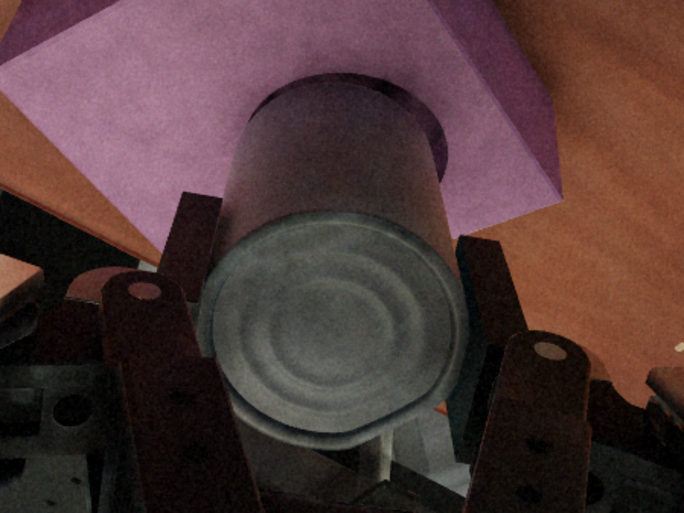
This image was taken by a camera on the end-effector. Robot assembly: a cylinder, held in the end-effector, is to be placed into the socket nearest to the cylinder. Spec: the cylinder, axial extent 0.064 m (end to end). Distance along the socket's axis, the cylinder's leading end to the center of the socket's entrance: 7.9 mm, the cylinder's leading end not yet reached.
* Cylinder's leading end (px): (332, 178)
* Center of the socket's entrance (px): (344, 154)
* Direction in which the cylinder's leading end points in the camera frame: [0.05, -0.38, 0.92]
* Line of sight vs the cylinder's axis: 23°
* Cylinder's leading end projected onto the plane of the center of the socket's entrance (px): (335, 153)
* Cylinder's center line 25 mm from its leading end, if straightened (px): (322, 266)
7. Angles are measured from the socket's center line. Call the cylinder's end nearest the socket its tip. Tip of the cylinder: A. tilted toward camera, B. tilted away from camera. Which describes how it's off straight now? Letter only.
B
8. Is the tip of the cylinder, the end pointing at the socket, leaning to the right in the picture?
No
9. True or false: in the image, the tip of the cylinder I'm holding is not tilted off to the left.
False
